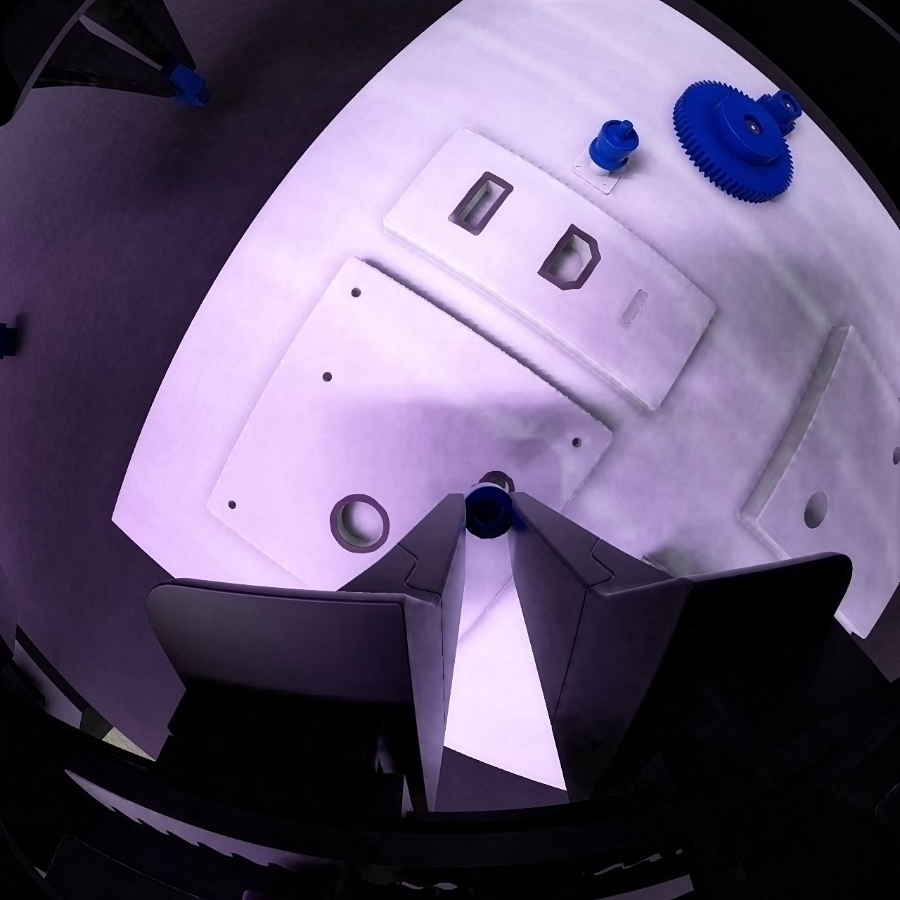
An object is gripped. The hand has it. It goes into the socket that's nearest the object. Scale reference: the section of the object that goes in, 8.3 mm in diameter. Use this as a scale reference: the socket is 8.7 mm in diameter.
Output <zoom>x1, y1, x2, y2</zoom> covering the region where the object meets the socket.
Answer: <zoom>430, 430, 530, 530</zoom>
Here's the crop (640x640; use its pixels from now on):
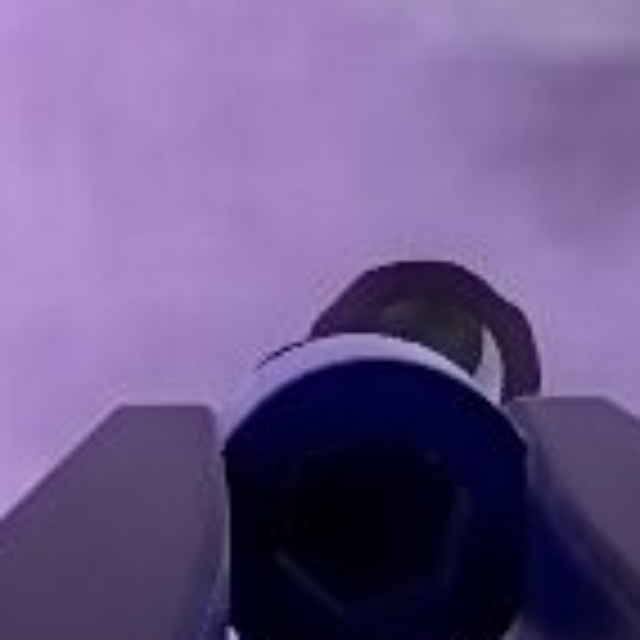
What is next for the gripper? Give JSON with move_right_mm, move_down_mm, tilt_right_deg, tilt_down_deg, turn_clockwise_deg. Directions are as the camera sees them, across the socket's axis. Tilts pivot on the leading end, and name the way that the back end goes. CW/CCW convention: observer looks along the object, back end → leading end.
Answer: {"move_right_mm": 6.1, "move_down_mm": 1.5, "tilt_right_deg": -1, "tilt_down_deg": 6, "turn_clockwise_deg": 0}
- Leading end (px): (320, 424)
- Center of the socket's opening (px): (421, 380)
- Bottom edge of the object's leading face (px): (320, 512)
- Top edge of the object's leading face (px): (321, 336)
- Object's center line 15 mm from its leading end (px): (346, 474)
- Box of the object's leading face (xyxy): [233, 337, 408, 511]
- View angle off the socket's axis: 14°
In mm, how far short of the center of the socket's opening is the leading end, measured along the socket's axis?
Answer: Can't tell exactly when looking along the axis: roughly 5 to 21 mm. A side view would settle it.
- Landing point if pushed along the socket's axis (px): (305, 352)
